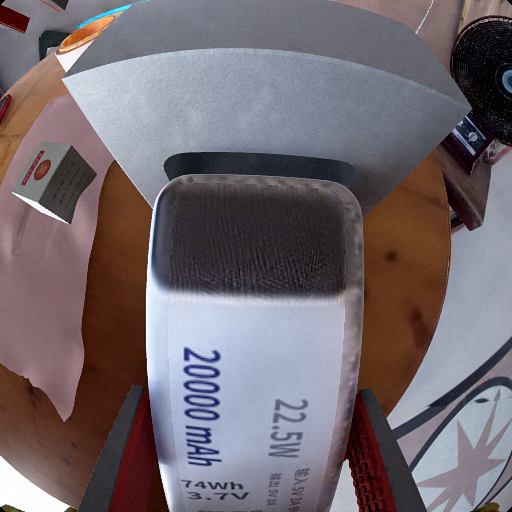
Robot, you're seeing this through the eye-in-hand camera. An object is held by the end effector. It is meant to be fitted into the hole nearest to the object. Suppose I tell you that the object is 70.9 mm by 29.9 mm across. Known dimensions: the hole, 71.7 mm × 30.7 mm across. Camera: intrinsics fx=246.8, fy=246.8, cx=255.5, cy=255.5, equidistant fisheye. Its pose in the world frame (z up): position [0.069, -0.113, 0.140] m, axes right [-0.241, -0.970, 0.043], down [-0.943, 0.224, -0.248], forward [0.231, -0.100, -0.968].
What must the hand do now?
Swing the object's tail end 8 degrees to the near side, pivoting on its leading end. Shift the object 2.6 mm to the far side. Then slide it straight in.
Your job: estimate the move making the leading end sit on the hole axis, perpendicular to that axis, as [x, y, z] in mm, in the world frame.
[-0.1, -0.5, -2.6]
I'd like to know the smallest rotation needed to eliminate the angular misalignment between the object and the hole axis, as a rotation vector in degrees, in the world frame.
[2, 7, 0]
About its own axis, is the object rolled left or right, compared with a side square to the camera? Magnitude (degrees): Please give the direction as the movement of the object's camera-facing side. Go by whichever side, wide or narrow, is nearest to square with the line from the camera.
Right, 3 degrees
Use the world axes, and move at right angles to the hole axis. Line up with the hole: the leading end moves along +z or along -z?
-z
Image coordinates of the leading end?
(259, 185)
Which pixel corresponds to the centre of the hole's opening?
(260, 178)
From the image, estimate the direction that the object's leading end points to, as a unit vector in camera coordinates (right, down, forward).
[0.03, -0.99, 0.12]
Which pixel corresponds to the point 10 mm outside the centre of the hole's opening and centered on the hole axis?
(260, 201)
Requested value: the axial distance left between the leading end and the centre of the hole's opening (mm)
4.6 mm
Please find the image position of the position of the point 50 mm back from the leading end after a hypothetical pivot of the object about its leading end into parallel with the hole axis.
(255, 331)
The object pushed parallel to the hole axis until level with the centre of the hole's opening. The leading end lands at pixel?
(259, 174)
